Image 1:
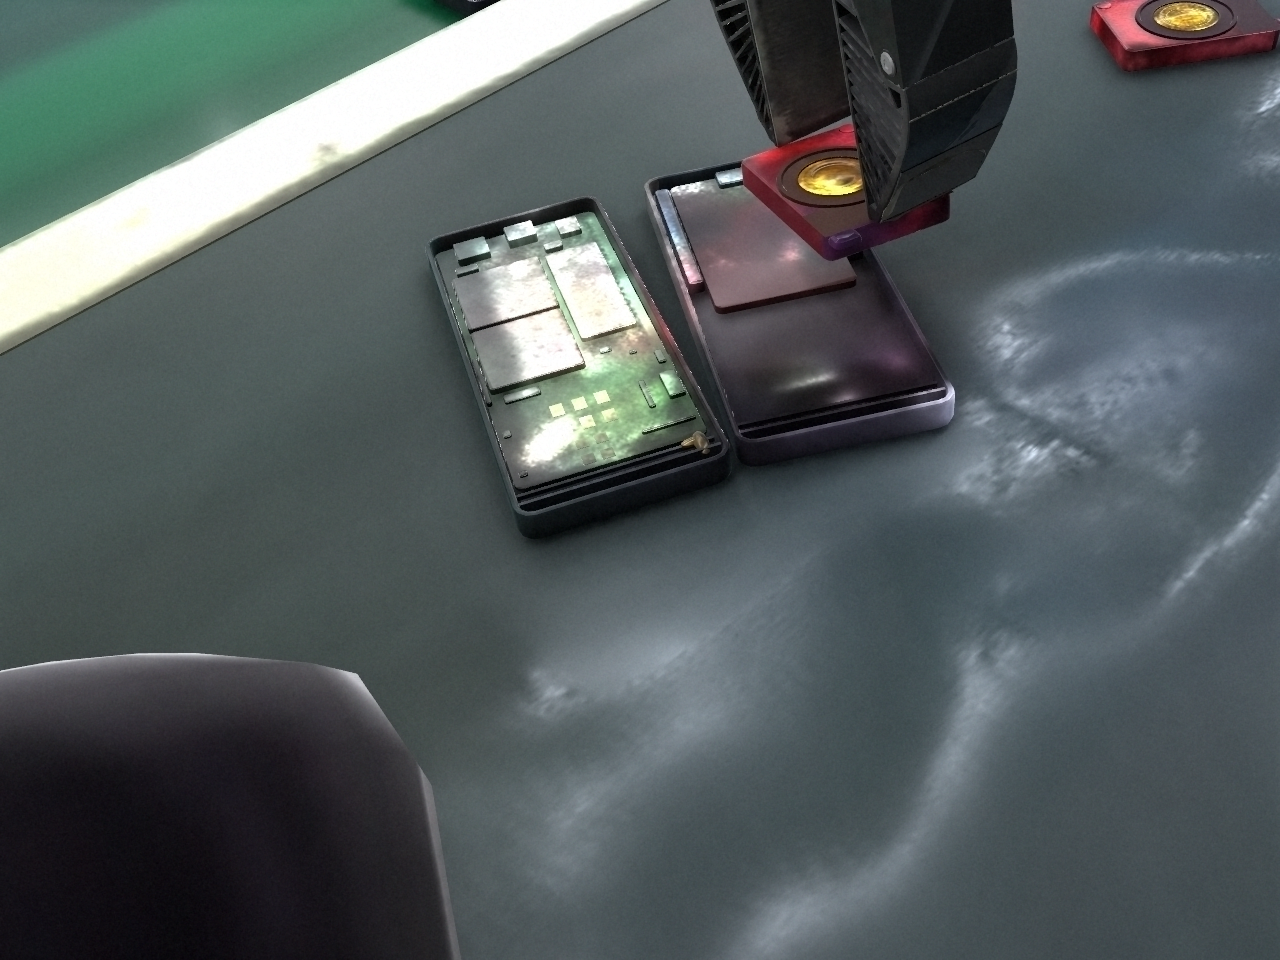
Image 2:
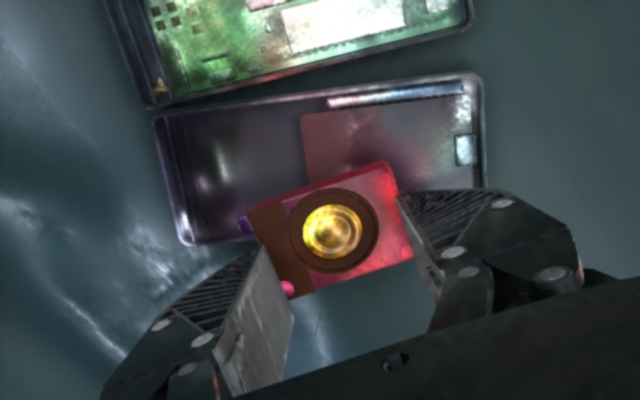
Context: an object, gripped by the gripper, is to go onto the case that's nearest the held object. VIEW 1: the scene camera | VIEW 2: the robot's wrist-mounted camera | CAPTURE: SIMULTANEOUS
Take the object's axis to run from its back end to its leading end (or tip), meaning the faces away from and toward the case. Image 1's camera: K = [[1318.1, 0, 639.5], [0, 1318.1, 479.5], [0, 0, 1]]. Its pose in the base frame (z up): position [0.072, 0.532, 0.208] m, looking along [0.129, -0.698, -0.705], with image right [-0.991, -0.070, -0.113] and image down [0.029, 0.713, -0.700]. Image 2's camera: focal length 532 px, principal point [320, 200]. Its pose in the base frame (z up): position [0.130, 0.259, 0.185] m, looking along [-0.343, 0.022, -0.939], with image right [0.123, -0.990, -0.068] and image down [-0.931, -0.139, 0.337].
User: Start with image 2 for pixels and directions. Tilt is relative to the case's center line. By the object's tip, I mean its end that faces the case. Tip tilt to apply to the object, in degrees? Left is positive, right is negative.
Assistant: -4°
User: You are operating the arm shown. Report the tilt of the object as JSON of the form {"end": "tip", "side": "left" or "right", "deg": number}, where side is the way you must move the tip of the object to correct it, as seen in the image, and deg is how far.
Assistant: {"end": "tip", "side": "right", "deg": 4}
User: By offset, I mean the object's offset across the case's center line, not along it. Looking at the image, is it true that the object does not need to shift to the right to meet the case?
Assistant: Yes
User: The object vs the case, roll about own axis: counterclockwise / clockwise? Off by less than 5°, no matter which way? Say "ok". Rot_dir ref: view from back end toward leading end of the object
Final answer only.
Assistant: counterclockwise
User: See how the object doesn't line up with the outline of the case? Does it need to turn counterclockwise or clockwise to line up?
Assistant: clockwise
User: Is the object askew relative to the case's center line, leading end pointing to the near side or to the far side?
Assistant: far side
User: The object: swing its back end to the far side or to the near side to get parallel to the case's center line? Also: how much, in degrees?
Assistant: far side, 3°
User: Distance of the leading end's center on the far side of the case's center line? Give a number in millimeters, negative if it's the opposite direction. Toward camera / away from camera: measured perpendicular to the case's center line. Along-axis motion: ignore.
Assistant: 15.0
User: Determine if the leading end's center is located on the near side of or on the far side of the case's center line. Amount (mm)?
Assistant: far side, 15.0 mm
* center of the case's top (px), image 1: [782, 276]
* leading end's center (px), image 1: [842, 201]
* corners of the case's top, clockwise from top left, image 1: [639, 179], [816, 142], [962, 399], [737, 448]
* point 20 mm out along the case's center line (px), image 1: [779, 208]
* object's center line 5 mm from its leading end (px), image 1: [841, 182]
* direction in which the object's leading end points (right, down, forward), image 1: [0.15, 0.75, 0.64]
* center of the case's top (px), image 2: [319, 166]
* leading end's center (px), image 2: [332, 227]
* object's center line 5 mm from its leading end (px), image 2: [333, 233]
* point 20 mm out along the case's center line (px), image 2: [315, 184]
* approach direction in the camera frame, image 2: [0.07, -0.34, 0.94]
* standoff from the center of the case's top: 16.2 mm
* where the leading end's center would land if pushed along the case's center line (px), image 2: [334, 210]
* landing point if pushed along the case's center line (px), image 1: [842, 255]
